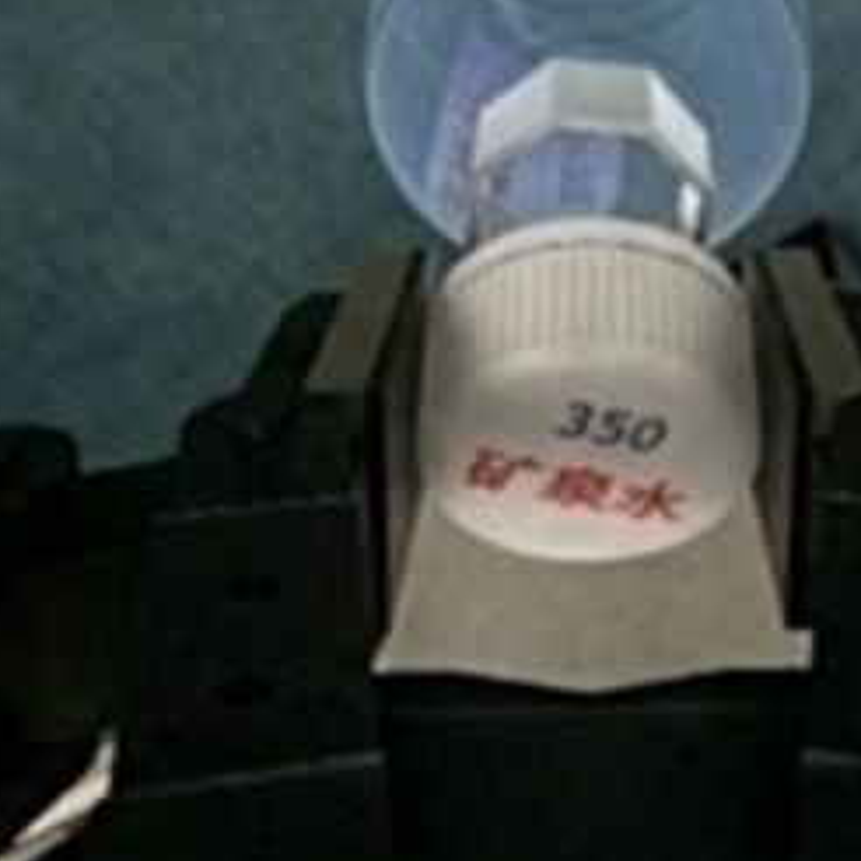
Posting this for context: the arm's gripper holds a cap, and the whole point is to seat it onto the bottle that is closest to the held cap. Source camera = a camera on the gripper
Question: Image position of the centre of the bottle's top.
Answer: (588, 224)

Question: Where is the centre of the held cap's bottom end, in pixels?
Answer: (589, 331)

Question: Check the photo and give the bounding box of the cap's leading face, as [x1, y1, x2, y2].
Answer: [428, 216, 748, 431]

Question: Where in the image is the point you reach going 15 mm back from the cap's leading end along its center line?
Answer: (589, 451)

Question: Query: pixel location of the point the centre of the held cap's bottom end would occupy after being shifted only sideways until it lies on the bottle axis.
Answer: (588, 278)

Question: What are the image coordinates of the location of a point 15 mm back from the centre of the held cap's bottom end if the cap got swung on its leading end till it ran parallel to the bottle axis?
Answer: (588, 428)

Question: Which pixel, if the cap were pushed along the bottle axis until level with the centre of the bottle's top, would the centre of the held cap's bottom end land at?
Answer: (589, 275)

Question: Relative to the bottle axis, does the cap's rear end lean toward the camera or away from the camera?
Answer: Away

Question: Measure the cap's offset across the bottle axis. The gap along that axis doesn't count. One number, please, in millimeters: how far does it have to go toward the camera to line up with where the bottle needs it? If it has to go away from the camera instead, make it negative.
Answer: +7 mm

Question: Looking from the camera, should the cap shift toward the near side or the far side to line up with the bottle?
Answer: Near side

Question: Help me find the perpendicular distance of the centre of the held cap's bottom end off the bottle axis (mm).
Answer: 7 mm
